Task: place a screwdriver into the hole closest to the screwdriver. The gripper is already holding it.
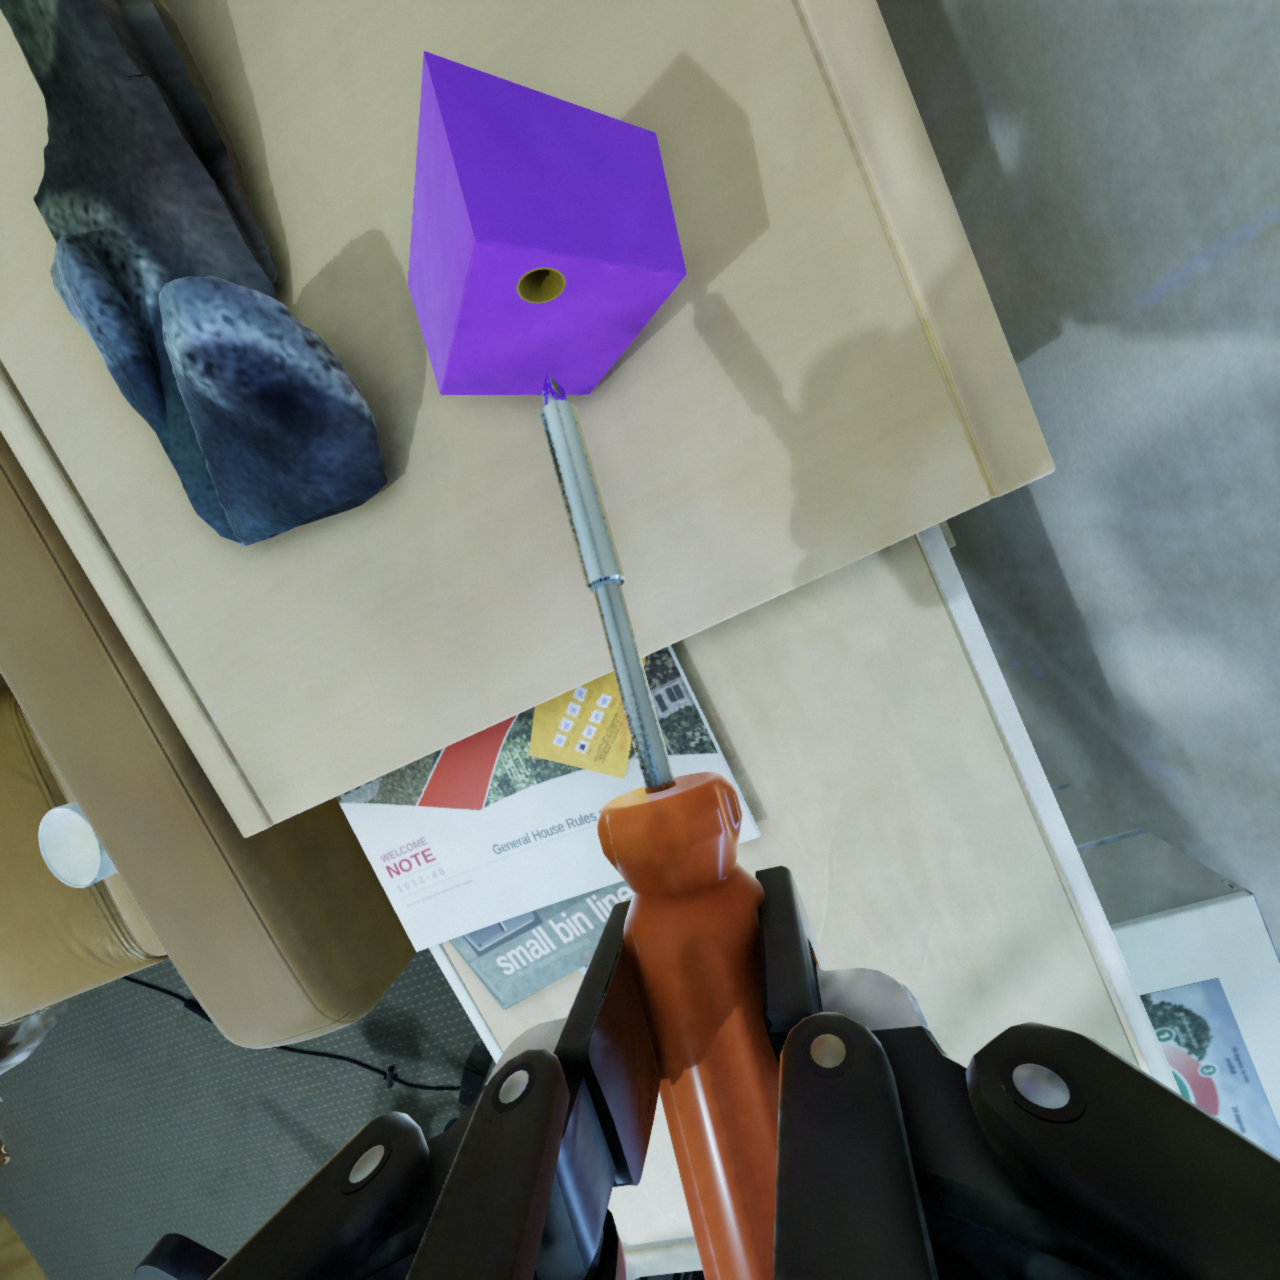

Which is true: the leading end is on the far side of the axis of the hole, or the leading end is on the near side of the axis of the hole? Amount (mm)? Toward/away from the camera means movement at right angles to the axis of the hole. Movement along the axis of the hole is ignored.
far side, 3 mm
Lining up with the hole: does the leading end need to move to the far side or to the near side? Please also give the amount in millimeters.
near side, 3 mm
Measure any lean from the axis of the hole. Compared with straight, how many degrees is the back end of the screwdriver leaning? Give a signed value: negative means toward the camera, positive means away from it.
-18.5°
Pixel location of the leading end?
[547, 376]
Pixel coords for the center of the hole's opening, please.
[541, 286]
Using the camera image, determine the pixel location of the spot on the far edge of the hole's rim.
[544, 300]
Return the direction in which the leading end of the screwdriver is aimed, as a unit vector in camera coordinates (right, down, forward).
[-0.27, -0.94, 0.19]
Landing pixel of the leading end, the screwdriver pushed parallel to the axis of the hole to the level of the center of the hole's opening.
[527, 299]
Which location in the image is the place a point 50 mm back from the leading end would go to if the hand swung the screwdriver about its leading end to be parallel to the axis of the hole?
[598, 570]
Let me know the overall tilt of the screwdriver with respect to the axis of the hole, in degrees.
18.5°
